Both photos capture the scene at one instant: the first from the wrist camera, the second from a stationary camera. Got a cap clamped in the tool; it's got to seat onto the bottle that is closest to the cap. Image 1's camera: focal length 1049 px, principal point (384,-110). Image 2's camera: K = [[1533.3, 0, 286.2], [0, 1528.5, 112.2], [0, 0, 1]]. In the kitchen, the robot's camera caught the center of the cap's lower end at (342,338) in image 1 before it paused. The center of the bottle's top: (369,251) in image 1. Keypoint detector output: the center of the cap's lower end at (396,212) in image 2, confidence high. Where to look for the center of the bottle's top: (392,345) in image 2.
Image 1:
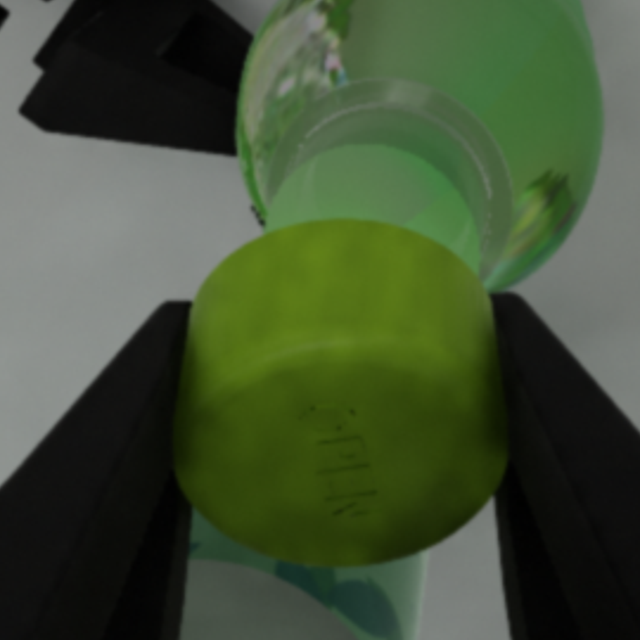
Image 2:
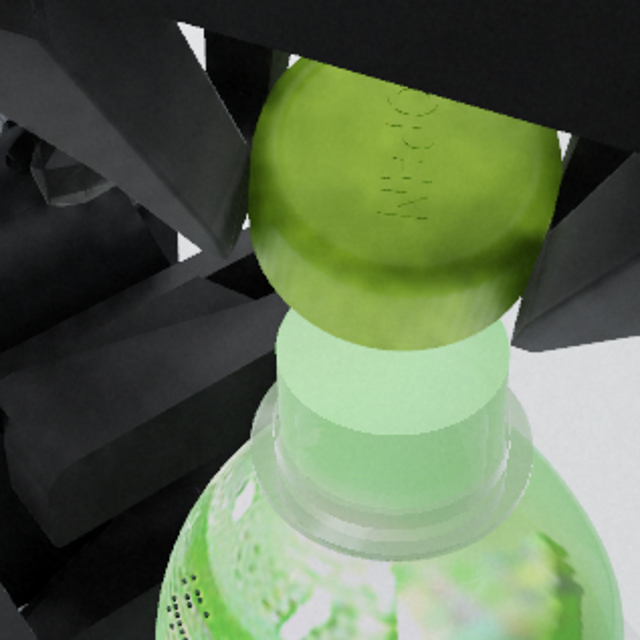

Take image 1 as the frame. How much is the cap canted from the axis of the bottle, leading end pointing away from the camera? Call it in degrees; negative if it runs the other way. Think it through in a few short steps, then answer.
Leading end at (342,338)
10 mm back along its center line: (341,428)
If it were straight, that would be at (323,394)
The difference has a component of 29.6 px farther from the camera
At about 10.51 px/mm, that's 29.6 / 10.51 = 2.8 mm
Its tail end leans asin(2.8 / 10) = 16° that way, so its leading end points closer to the camera
Answer: -16

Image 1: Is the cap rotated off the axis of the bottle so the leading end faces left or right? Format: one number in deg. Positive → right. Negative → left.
-15
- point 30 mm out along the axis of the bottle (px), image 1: (320,393)
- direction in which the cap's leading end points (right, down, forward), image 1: [-0.03, -0.42, 0.91]
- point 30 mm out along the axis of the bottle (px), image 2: (397,129)
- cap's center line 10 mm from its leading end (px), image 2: (405,165)
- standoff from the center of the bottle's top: 19.5 mm
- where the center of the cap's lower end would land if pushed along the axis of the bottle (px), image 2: (393,347)
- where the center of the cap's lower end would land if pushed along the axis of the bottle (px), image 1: (371,254)

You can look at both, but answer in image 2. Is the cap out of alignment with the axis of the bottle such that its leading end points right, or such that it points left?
left
